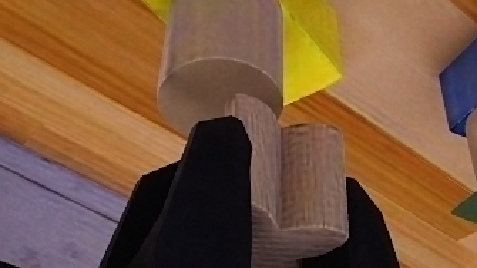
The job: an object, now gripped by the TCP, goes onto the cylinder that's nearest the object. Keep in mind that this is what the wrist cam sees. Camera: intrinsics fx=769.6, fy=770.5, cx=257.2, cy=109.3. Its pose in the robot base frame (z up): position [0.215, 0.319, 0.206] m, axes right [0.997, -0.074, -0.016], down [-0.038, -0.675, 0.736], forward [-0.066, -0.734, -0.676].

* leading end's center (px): (264, 147)
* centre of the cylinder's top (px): (220, 104)
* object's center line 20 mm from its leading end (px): (262, 229)
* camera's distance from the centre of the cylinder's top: 17.3 cm
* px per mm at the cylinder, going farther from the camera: 3.0
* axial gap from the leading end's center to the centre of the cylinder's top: 15.7 mm
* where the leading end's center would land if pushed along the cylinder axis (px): (265, 92)
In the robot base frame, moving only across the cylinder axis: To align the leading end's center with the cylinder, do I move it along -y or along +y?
-y
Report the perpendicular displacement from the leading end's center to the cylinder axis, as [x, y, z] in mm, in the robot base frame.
[-10.5, -3.3, 0.0]
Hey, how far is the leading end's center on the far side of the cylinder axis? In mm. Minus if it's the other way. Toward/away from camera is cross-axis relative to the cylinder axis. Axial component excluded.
-4.5
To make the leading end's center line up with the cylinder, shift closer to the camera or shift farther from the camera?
farther
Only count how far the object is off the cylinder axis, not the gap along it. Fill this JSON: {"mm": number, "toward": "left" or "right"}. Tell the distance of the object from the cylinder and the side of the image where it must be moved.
{"mm": 10.0, "toward": "left"}
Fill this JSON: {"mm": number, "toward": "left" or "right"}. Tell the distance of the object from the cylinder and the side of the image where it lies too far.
{"mm": 10.0, "toward": "right"}
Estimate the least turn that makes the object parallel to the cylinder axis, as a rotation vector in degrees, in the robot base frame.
[-1, 1, 0]
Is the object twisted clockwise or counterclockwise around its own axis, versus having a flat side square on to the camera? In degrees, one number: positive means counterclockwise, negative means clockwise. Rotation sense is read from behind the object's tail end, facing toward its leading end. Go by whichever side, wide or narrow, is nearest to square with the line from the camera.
-24
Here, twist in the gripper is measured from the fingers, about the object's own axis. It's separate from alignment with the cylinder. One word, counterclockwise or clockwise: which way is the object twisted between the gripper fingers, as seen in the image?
counterclockwise
